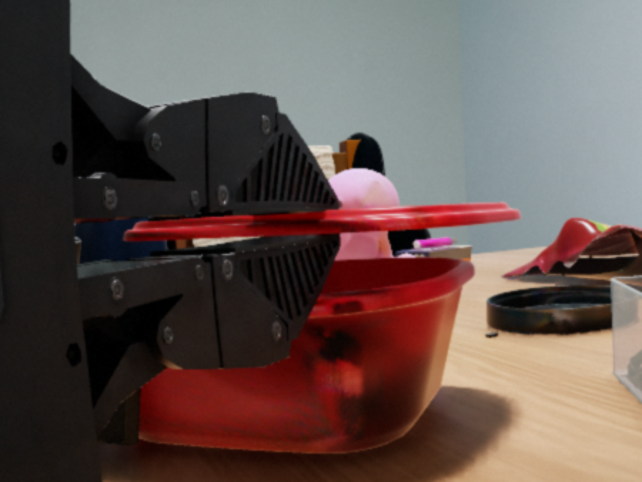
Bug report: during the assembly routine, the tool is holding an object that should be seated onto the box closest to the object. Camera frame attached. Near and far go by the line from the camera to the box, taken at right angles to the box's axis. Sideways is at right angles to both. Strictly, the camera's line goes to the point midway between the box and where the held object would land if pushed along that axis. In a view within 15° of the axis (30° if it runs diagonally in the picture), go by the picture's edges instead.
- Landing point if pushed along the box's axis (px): [319, 271]
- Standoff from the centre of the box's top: 16.7 mm

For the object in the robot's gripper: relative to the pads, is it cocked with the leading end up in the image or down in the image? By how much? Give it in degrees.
Down, 90°
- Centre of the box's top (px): [261, 276]

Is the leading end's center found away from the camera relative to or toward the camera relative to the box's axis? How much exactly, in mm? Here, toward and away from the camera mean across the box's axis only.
Can't tell exactly from this view: somewhere between 9.0 mm toward and 14.0 mm away. I'd look again from closer, or from another side.
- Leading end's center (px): [316, 228]
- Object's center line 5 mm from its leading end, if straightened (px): [315, 215]

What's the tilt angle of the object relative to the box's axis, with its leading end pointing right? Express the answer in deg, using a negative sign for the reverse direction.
-1
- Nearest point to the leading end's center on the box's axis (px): [258, 232]
